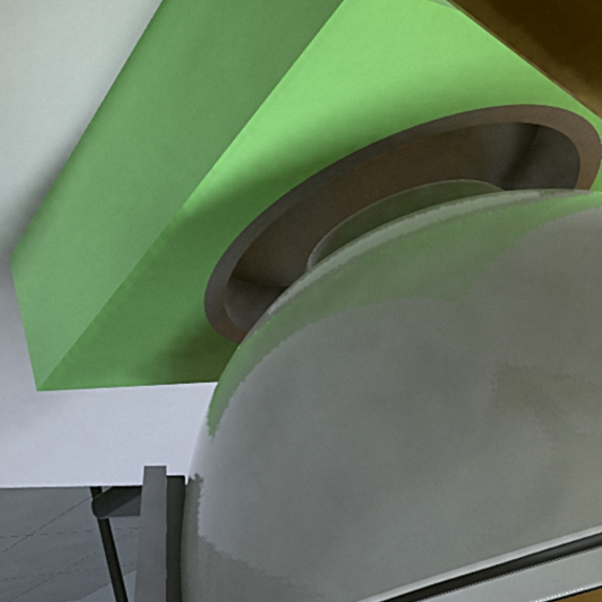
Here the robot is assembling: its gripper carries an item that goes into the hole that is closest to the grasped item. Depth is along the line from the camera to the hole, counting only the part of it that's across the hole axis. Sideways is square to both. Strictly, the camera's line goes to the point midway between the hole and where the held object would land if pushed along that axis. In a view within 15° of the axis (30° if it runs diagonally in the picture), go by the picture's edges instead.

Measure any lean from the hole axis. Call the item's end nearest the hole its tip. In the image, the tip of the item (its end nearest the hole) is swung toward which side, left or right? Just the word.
right
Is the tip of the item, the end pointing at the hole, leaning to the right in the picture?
Yes
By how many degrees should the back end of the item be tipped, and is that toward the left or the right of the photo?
3.4°, toward the right.
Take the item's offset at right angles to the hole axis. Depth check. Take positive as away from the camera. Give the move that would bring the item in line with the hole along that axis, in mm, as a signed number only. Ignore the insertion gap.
+8.7
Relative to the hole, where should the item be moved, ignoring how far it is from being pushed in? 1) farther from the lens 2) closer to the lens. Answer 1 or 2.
1
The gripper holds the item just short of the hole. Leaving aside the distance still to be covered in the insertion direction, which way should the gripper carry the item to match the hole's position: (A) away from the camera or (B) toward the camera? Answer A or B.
A
